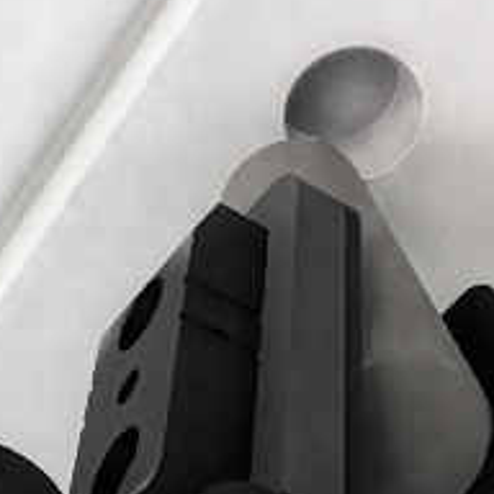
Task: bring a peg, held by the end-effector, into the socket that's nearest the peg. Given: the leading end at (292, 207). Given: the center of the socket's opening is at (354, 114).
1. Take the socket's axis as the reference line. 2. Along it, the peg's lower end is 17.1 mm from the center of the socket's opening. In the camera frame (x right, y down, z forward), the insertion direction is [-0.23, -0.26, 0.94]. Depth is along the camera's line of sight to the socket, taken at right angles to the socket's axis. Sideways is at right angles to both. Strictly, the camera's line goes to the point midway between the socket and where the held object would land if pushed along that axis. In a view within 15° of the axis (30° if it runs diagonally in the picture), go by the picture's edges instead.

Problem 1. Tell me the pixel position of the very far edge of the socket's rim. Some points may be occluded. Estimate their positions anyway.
(381, 173)
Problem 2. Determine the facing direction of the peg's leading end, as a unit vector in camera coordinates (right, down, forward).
[-0.24, -0.23, 0.94]
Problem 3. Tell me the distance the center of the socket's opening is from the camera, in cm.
19.0 cm
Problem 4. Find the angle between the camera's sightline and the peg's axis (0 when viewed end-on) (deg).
24.5°
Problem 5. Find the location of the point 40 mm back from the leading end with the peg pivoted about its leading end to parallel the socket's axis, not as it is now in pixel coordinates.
(367, 401)
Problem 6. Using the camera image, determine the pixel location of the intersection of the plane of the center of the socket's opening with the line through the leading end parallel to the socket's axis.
(269, 148)
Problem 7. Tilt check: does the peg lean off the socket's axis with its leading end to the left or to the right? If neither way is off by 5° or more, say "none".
none
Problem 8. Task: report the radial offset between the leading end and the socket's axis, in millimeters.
11 mm
